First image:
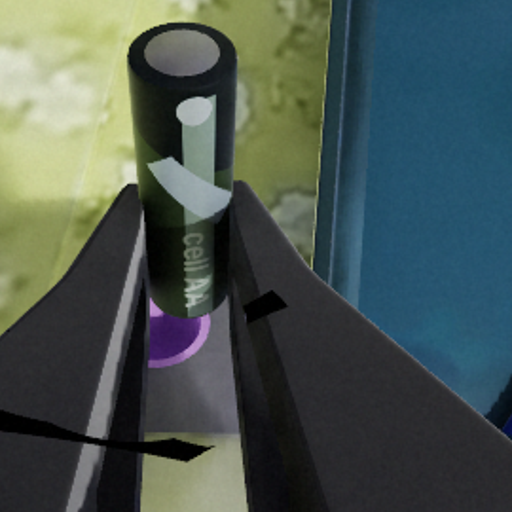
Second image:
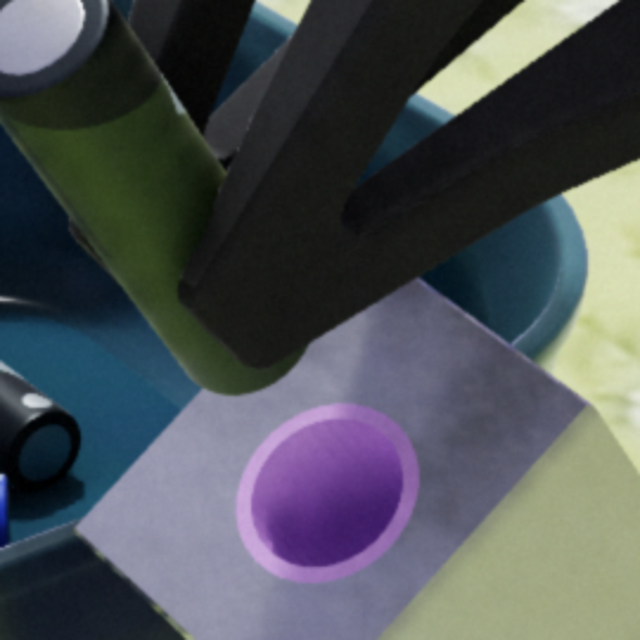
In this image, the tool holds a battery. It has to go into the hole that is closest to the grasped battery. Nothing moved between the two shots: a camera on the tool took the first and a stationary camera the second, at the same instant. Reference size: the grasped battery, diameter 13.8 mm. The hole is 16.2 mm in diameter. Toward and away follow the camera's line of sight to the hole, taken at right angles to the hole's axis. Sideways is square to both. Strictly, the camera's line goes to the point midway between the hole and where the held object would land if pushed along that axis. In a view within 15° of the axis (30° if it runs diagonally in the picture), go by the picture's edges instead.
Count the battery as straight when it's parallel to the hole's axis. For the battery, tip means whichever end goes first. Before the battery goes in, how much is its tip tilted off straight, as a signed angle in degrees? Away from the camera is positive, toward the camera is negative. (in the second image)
-3°

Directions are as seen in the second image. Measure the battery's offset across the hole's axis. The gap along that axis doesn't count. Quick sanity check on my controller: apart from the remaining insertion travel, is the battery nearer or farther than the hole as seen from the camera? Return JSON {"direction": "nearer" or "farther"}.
{"direction": "farther"}

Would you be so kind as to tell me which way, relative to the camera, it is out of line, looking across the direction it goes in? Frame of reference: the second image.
Away from the camera
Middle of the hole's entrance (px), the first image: (157,323)
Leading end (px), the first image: (188,291)
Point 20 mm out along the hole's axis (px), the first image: (149,252)
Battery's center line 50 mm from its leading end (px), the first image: (182,54)
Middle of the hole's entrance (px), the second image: (326,491)
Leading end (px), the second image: (254,345)
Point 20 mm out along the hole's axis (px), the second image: (247,402)
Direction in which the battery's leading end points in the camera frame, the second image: [0.39, 0.56, 0.73]
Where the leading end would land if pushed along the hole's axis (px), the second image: (316,418)
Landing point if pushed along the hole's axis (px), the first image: (192,346)

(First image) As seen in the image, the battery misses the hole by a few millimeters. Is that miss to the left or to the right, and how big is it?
To the right, 6.0 mm
